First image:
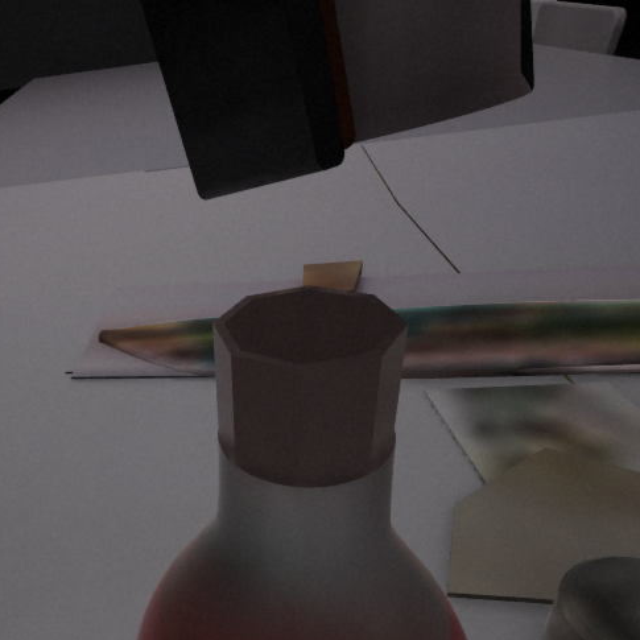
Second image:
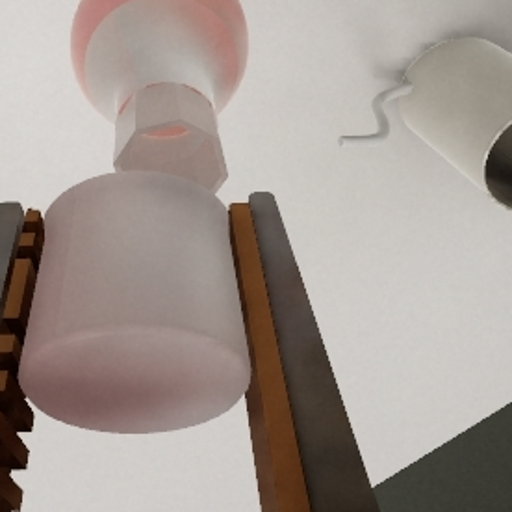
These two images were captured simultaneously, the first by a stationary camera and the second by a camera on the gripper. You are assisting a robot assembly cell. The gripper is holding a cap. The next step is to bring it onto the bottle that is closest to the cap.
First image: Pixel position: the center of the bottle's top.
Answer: (307, 323)
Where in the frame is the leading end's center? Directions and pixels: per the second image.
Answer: (137, 238)
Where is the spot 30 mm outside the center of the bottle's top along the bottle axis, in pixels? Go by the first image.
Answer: (316, 60)
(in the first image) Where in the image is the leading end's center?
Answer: (367, 128)
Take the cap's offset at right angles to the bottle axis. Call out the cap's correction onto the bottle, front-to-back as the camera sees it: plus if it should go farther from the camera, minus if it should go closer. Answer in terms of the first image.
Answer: -4.4 mm
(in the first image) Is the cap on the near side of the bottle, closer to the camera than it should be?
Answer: No
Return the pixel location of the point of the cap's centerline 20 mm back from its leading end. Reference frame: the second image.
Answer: (135, 370)
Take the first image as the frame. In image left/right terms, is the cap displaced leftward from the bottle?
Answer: No
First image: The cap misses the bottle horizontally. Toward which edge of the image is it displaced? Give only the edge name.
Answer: right
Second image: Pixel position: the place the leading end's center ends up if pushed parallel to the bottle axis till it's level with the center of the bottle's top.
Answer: (138, 162)
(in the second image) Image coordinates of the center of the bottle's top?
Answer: (171, 170)
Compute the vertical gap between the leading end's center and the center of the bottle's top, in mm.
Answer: 22.2 mm
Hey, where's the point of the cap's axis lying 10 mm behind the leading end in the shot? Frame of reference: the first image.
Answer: (359, 28)
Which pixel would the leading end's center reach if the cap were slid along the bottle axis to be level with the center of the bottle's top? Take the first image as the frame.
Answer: (353, 308)
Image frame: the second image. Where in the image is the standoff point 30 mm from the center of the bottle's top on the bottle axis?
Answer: (183, 284)
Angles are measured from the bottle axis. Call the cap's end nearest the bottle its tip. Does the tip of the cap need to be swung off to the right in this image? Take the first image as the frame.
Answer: No.
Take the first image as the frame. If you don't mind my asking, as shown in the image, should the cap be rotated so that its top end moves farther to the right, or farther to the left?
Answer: Its top end should move 9° farther to the right.
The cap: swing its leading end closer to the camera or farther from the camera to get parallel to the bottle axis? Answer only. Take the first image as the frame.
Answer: Farther
